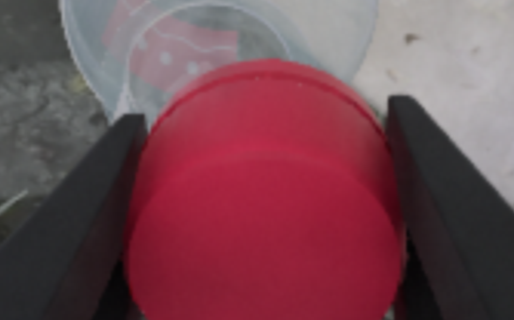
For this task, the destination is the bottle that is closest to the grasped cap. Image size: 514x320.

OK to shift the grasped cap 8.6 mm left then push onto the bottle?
No. Tilt the grasped cap's tail end 3° closer to the camera, pivoting on its leading end. Then make that move, and guide it straight on.
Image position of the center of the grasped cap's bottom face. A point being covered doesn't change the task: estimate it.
[266, 170]
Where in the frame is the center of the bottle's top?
[202, 142]
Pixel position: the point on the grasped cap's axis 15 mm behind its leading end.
[264, 250]
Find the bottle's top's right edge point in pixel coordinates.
[295, 146]
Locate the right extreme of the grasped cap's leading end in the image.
[391, 177]
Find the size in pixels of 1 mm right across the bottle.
7.4
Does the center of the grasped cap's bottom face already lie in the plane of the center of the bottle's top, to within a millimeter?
No
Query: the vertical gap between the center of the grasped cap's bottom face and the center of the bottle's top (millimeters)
7.0 mm
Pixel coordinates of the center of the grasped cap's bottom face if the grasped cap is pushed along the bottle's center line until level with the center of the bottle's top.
[266, 142]
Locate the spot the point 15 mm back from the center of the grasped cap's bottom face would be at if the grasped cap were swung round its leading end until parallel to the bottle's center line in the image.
[267, 244]
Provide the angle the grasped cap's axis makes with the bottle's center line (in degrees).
3°
